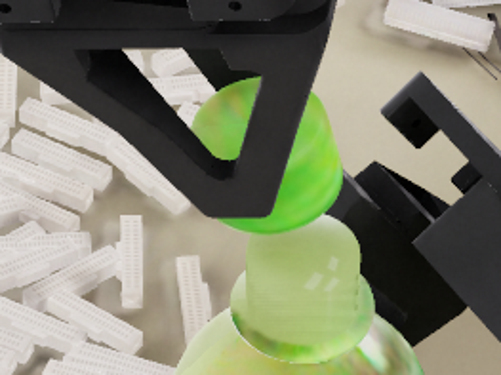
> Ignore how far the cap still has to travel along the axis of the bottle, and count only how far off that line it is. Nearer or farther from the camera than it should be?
farther

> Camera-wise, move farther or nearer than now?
Nearer

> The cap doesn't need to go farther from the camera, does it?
No, it doesn't.

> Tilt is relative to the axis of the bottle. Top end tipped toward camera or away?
away

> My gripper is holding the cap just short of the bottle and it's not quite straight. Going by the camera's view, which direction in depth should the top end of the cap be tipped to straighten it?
Toward the camera

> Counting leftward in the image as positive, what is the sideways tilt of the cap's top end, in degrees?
11°

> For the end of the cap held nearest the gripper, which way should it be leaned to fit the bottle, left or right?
right

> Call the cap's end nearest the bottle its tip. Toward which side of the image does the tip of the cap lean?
Right

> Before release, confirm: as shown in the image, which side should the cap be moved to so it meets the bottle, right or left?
Right

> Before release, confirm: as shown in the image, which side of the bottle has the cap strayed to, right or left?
Left
